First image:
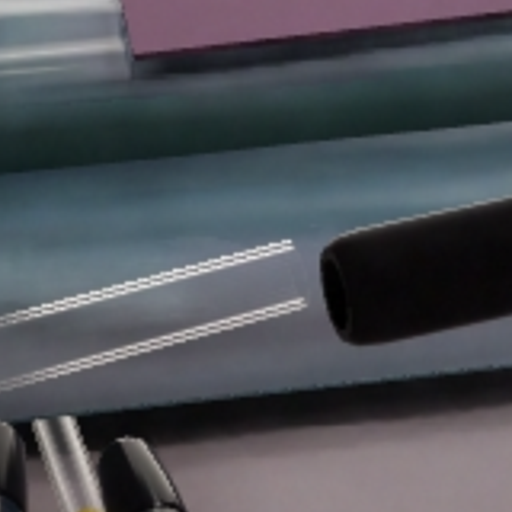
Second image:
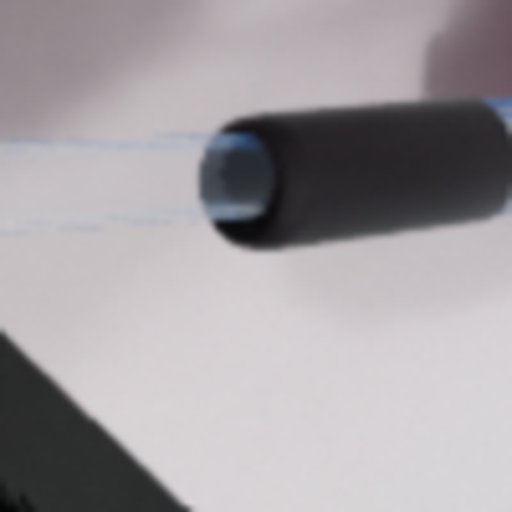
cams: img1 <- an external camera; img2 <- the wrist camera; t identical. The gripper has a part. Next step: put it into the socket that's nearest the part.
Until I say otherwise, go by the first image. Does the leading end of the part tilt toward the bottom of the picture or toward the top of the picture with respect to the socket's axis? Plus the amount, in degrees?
0°
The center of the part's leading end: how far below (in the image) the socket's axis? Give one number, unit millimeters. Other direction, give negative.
-2.4
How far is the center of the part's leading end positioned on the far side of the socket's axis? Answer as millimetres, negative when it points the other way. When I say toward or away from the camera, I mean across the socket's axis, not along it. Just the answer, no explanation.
1.7
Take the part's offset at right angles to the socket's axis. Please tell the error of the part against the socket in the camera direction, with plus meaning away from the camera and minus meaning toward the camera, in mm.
+1.7 mm
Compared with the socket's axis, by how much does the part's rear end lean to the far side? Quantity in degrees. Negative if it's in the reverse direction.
0
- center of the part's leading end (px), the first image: (297, 273)
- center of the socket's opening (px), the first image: (337, 294)
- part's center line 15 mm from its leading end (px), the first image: (119, 321)
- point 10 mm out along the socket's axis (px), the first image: (219, 325)
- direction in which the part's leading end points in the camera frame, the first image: [0.93, -0.24, 0.27]
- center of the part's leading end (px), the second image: (246, 175)
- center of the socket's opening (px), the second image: (240, 184)
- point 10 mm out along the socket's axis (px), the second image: (139, 190)
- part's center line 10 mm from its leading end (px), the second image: (143, 180)
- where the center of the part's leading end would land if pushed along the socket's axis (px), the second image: (269, 173)
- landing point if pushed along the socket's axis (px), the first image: (324, 266)
